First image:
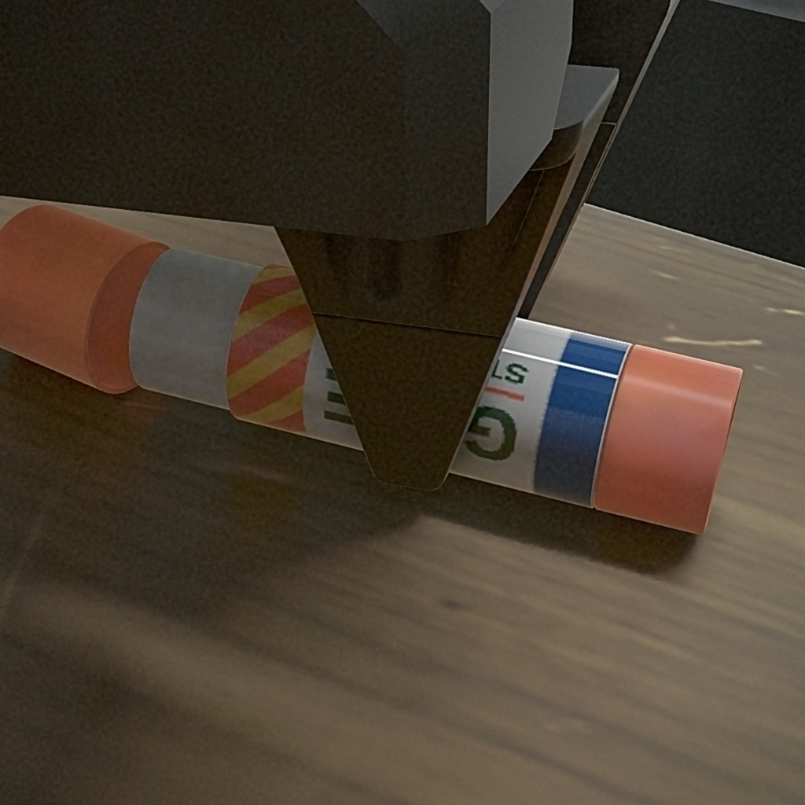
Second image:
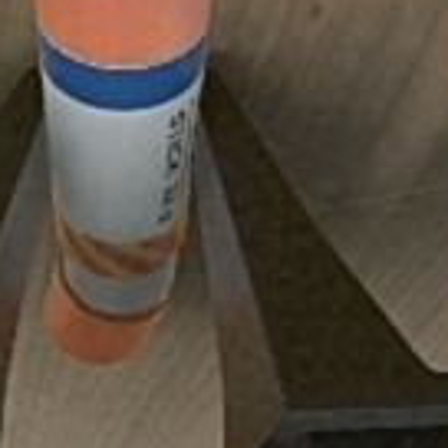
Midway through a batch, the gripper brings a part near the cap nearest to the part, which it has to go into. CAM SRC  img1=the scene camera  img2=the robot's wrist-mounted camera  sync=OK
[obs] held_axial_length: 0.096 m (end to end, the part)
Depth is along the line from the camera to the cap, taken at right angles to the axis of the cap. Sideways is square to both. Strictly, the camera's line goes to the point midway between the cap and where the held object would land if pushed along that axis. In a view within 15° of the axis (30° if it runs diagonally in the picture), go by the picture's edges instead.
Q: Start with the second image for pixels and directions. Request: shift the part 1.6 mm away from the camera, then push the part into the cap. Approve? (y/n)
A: No. Tilt the part's back end 11.0° right and 4.6° away from the camera, pivoting on its leading end. Then make that move, and slide it straight in.
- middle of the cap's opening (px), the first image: [136, 318]
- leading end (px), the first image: [161, 318]
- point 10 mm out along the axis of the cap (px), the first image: [183, 336]
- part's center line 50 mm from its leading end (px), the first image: [442, 385]
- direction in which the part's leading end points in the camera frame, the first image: [-0.95, -0.23, 0.22]
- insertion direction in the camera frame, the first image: [-0.86, -0.33, 0.38]
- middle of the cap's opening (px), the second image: [117, 271]
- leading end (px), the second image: [119, 265]
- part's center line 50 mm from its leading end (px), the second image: [122, 123]
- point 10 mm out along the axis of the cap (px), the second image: [126, 248]
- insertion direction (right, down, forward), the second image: [-0.17, 0.64, 0.75]
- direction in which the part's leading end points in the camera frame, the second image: [0.04, 0.65, 0.76]
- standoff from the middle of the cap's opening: 5.0 mm
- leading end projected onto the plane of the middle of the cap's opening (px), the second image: [115, 276]
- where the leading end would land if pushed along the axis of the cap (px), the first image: [138, 309]
